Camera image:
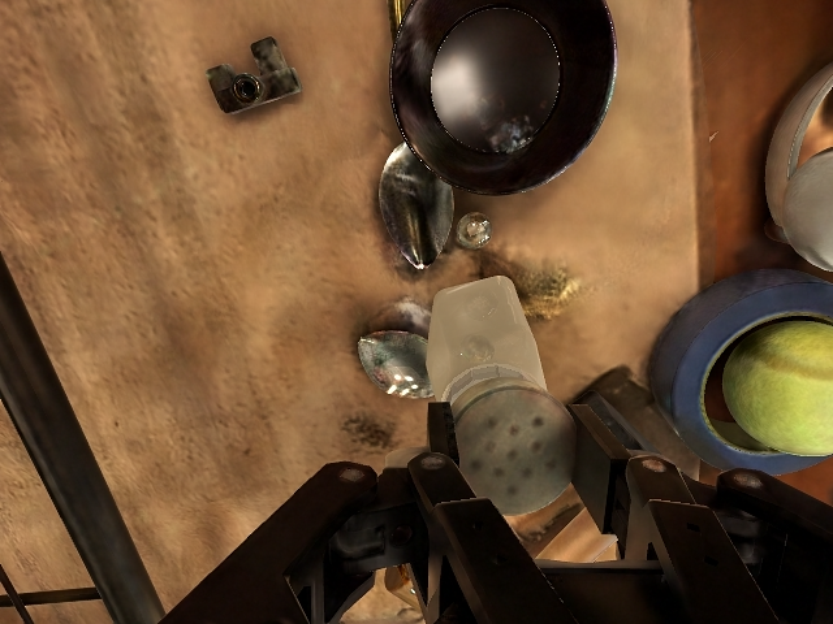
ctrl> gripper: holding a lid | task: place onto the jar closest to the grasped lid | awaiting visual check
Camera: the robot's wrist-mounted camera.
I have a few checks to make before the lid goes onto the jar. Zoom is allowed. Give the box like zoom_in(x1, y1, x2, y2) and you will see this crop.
zoom_in(370, 280, 620, 530)
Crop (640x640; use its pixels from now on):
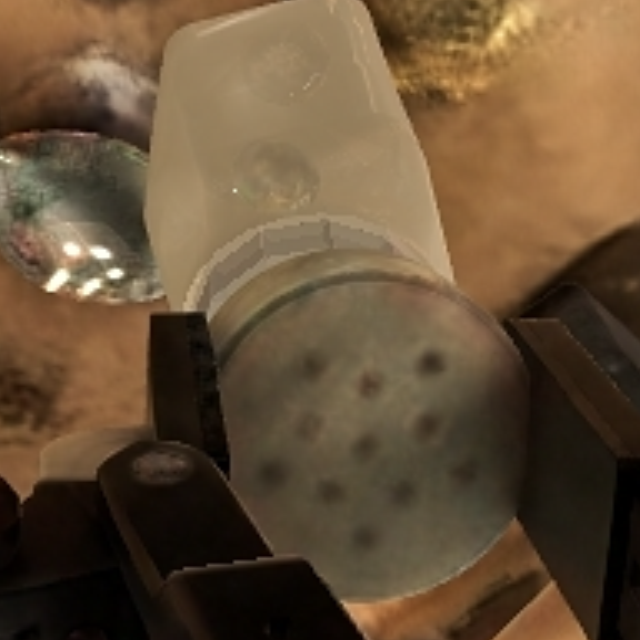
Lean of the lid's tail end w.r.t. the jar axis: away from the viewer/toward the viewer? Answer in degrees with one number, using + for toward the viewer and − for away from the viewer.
15
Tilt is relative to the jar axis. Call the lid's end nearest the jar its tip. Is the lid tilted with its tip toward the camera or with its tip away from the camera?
It's tilted 15° with its tip away from the camera.
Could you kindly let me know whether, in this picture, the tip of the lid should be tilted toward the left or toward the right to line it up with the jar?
The tip should be tilted toward the right.
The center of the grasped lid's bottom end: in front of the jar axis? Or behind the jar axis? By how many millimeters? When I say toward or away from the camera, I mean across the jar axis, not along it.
In front, 3 mm
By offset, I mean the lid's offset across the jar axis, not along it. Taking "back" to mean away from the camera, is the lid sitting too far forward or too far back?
too far forward
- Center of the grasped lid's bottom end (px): x=341, y=399
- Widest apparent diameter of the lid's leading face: 320 px
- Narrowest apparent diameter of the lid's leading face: 302 px
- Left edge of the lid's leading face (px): x=184, y=426
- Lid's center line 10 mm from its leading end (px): x=357, y=425
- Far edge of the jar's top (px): x=336, y=466
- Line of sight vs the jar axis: 33°
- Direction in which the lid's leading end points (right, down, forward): [-0.02, -0.08, 1.00]
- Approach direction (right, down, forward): [0.06, -0.35, 0.93]
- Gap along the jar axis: 13 mm
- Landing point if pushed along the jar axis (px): x=332, y=343
